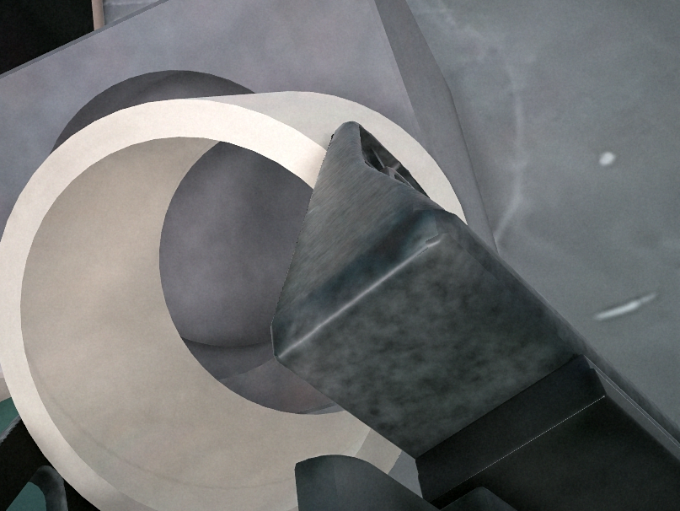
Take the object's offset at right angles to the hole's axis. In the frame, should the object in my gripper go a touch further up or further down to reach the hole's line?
up
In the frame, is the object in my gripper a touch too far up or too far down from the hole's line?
down
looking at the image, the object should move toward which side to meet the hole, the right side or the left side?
the left side
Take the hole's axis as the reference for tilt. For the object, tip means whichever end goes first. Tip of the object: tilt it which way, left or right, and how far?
4.9° to the left
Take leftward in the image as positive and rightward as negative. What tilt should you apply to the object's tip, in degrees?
4.9°
